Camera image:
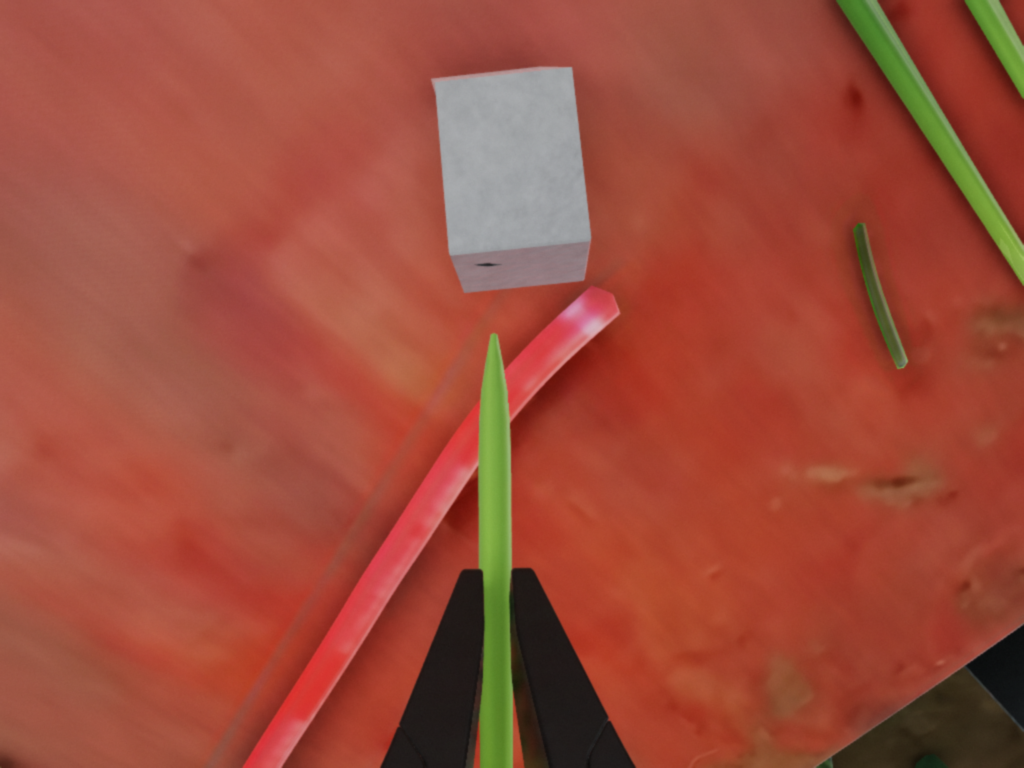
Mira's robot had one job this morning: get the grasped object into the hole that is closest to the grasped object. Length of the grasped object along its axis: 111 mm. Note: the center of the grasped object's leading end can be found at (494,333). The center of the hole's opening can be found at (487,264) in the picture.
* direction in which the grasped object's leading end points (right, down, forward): [-0.01, -0.98, 0.20]
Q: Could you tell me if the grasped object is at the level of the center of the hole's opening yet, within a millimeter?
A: no
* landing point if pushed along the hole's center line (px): (487,261)
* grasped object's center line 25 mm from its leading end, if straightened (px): (504,452)
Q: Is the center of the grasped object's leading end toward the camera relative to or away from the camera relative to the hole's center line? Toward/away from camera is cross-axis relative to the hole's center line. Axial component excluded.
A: toward
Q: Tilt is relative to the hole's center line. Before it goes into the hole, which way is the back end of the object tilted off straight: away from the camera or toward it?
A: The back end is tilted 2° toward the camera.
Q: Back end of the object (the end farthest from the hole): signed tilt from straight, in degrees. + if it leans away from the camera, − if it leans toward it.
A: -2°
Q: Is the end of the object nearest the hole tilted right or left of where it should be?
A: right
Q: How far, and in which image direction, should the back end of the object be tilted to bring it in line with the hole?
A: 5° to the right
